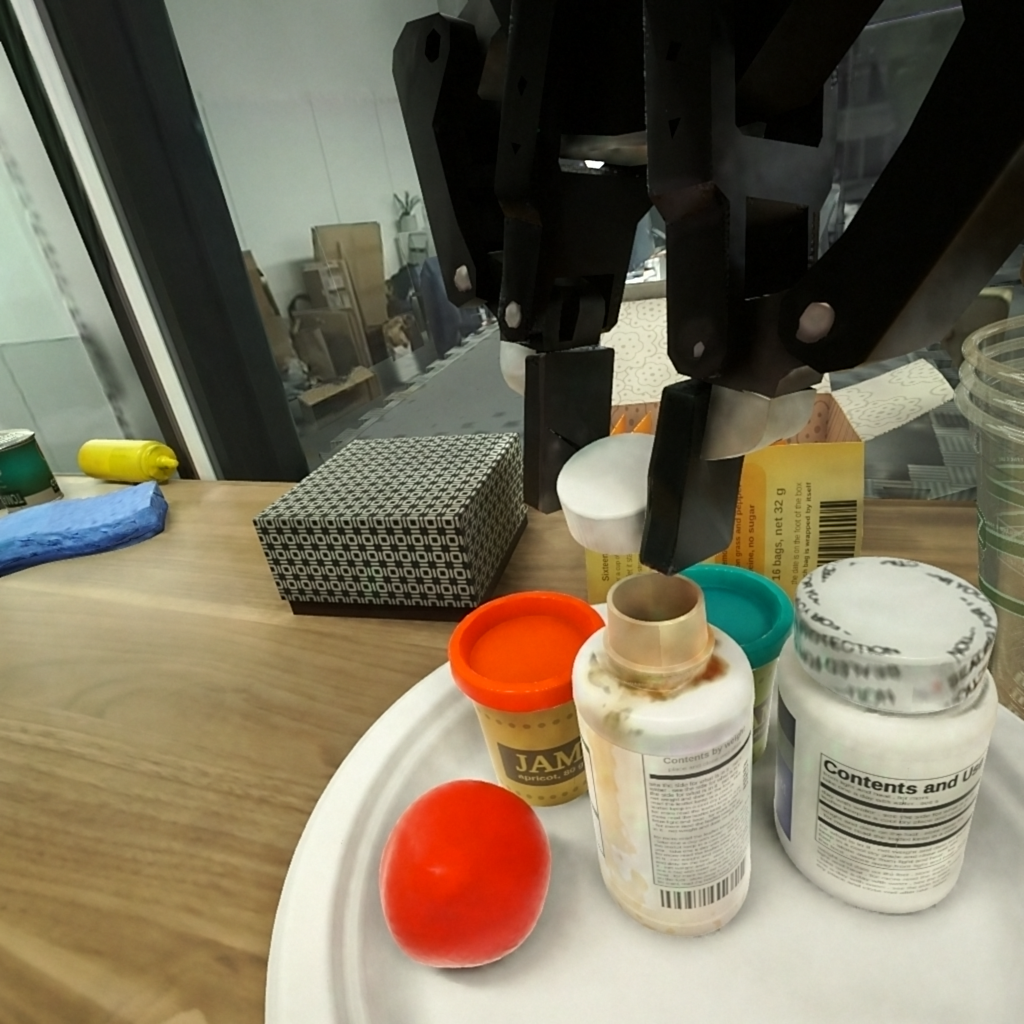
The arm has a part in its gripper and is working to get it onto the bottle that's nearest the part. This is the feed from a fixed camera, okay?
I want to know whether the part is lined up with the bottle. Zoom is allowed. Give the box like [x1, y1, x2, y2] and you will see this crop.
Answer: [540, 420, 830, 710]
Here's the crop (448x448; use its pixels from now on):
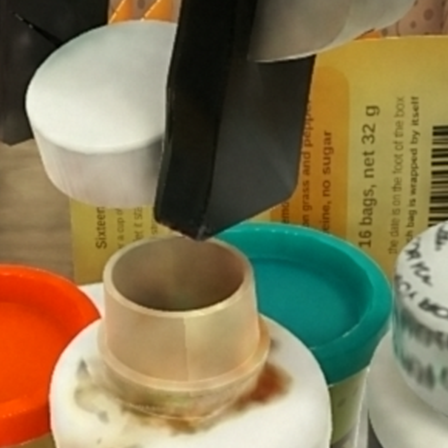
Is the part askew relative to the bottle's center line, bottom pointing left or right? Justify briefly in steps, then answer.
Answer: Bottom at (136, 138)
10 mm back along its center line: (121, 86)
If it were straight, that would be at (131, 74)
The difference has a component of 10.4 px left
At about 7.42 px/mm, that's 10.4 / 7.42 = 1.4 mm
Its top leans asin(1.4 / 10) = 8° that way, so its bottom points right
Answer: Right
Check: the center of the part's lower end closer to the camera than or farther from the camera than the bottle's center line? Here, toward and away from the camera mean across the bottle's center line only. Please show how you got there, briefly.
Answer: Bottom at (136, 138), bottle at (176, 271)
Gap along the axis ≈ 19.6 mm
Pushed straight on, it lands at (144, 253)
Its miss has a component of 18.9 px farther from the camera
Scale that way ≈ 3.82 px/mm
Offset = 18.9 / 3.82 = 4.9 mm
Answer: Farther
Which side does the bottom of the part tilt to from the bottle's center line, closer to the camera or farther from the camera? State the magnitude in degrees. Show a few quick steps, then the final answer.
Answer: If it were straight, the part would be seen about 63° from end-on
It's seen about 47° from end-on
Its top leans 63 - 47 = 16° closer to the camera, so its bottom points farther from the camera
Answer: 16° farther
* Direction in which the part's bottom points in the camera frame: [0.32, 0.70, 0.64]
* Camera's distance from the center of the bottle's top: 14.7 cm
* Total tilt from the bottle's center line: 19°
